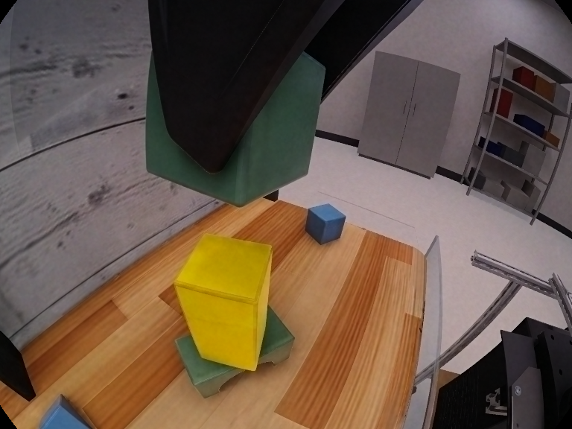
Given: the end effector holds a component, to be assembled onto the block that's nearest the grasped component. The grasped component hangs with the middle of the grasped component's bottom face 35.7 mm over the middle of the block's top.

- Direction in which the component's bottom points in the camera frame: [-0.14, 0.89, 0.43]
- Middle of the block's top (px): x=225, y=262
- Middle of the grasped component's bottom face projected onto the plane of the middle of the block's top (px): x=232, y=277
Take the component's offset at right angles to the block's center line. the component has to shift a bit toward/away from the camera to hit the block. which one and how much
away, 7 mm
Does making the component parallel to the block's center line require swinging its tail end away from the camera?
No
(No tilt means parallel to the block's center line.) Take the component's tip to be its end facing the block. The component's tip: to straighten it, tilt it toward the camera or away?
Away, by 6°.
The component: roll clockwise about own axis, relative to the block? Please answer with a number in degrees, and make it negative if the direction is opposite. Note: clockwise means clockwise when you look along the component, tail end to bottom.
21
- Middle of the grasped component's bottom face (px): x=229, y=173
